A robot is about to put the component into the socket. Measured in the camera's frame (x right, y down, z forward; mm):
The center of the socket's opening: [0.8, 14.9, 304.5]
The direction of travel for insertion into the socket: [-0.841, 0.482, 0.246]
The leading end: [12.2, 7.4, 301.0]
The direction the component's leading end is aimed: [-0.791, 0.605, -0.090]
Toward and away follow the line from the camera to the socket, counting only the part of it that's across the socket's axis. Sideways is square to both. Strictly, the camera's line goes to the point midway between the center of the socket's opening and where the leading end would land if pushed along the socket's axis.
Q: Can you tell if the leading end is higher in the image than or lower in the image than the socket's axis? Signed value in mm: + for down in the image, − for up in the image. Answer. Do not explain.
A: -0.8
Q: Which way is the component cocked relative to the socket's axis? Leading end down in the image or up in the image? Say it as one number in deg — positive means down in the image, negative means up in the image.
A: 8
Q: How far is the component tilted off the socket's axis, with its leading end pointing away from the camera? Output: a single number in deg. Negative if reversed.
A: -19
